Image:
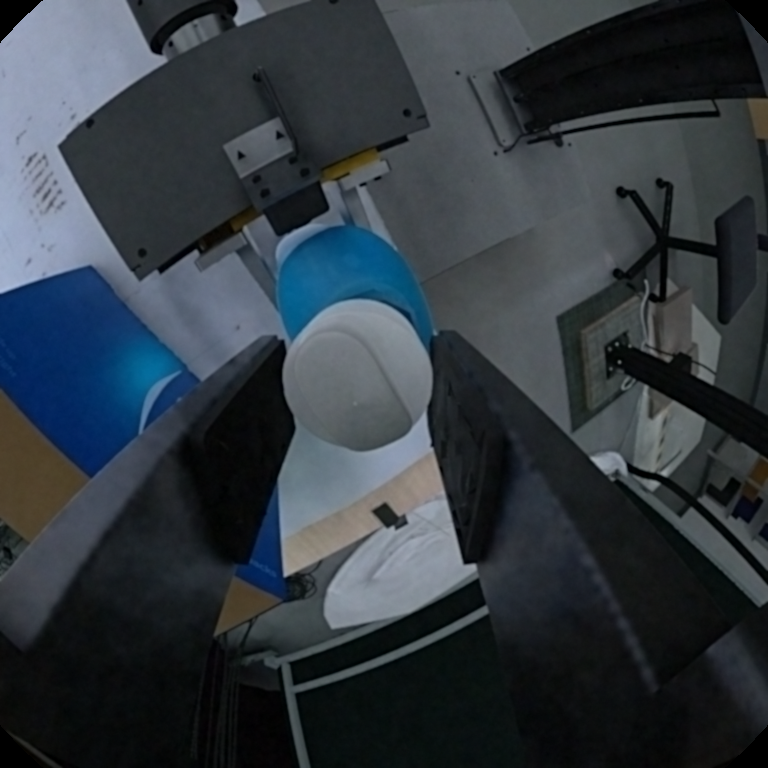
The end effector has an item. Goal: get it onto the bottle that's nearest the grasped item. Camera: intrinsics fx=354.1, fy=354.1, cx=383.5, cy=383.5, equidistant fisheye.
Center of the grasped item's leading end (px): [359, 361]
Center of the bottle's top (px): [380, 339]
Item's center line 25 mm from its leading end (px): [354, 404]
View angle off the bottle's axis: 23 degrees
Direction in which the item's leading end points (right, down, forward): [-0.02, -0.39, 0.92]
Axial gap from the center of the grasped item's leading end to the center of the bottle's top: 13 mm
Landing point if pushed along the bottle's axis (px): [349, 345]
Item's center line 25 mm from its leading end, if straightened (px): [388, 405]
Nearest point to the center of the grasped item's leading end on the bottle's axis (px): [394, 354]
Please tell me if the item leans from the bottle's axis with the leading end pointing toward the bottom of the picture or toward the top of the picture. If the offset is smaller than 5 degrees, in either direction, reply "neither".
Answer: neither
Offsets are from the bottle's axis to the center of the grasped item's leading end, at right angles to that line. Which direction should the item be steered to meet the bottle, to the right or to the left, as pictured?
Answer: It should be steered to the right.
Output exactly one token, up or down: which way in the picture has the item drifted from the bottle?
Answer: down
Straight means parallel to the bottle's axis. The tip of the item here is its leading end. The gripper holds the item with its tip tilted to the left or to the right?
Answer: The tip is tilted to the right.
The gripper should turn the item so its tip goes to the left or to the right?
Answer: So the tip goes to the left.
